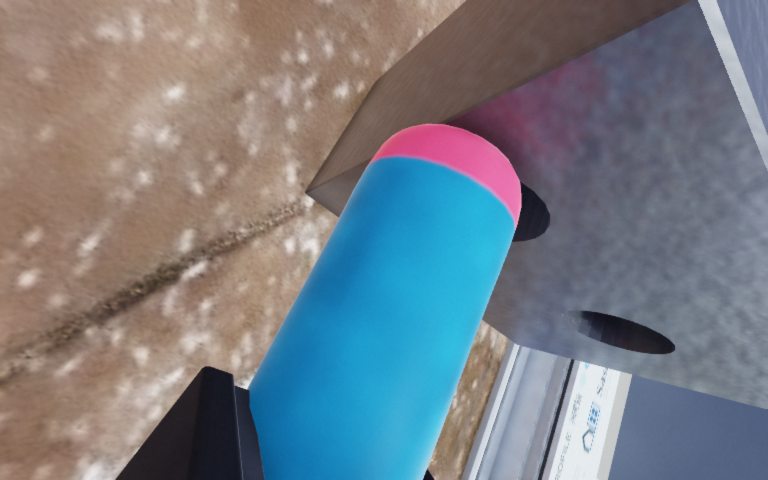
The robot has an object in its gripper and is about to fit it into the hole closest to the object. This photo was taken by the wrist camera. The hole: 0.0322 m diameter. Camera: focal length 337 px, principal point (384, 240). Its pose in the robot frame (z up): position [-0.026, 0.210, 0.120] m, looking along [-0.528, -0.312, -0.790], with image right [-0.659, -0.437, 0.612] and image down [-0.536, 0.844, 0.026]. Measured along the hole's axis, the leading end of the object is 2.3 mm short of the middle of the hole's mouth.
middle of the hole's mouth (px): (480, 207)
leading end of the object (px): (453, 167)
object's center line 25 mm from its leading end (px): (405, 272)
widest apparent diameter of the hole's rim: 136 px
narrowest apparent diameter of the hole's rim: 68 px
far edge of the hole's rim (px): (466, 231)
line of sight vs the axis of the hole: 60 degrees
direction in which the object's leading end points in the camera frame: [0.42, -0.86, 0.30]
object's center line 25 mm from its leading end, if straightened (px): (403, 271)
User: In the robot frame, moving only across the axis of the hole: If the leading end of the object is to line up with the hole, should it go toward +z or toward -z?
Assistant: -z
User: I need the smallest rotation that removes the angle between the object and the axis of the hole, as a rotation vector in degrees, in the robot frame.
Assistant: [0, 0, -1]
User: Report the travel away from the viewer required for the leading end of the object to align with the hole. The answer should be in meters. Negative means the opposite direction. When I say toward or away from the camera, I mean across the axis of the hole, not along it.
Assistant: 0.0150
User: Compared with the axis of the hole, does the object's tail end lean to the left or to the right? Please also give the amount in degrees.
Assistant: 1 degree right
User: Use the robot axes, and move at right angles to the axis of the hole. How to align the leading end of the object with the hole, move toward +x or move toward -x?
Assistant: -x
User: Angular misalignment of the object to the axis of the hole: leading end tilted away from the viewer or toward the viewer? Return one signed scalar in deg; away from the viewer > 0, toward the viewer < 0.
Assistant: -1
